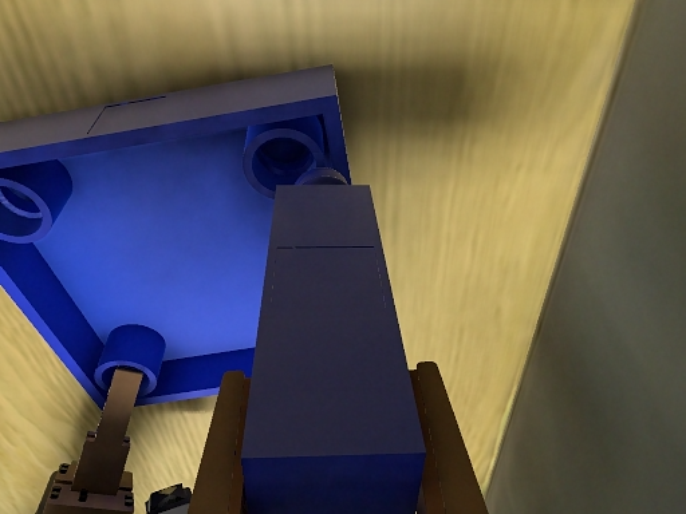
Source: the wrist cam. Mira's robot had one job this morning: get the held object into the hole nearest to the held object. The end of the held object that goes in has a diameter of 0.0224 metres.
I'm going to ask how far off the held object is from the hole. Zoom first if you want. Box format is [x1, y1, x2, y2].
[170, 90, 490, 410]
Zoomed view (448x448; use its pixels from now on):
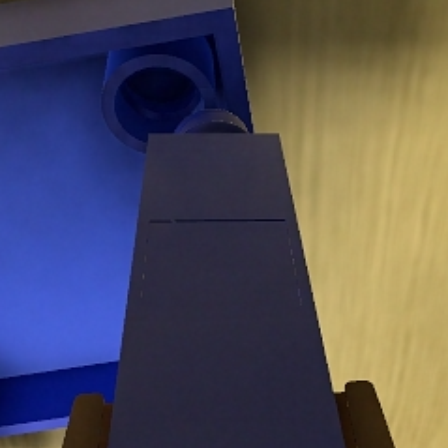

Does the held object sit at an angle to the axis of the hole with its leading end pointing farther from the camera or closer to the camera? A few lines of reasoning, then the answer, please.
Leading end at (212,142)
50 mm back along its center line: (215,249)
If it were straight, that would be at (219,270)
The difference has a component of 20.0 px closer to the camera
At about 3.53 px/mm, that's 20.0 / 3.53 = 5.7 mm
Its back end leans asin(5.7 / 50) = 7° that way, so its leading end points farther from the camera
Answer: Farther

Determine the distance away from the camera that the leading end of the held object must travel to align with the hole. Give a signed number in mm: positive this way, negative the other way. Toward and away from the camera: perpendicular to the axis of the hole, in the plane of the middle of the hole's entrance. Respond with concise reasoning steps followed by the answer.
Leading end at (212,142), hole at (159,107)
Gap along the axis ≈ 13.1 mm
Pushed straight in, it lands at (210,116)
Its miss has a component of 9.3 px farther from the camera
Scale that way ≈ 3.15 px/mm
Offset = 9.3 / 3.15 = 3.0 mm
Answer: -3.0

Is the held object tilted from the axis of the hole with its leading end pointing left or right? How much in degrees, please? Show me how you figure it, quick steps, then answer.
Leading end at (212,142)
50 mm back along its center line: (215,249)
If it were straight, that would be at (219,270)
The difference has a component of 4.7 px left
At about 4.75 px/mm, that's 4.7 / 4.75 = 1.0 mm
Its back end leans asin(1.0 / 50) = 1° that way, so its leading end points right
Answer: Right, 1 deg
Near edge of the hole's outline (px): (157,66)
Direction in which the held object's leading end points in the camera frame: [-0.05, -0.55, 0.83]
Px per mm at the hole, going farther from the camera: 3.2
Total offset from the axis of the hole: 14.5 mm
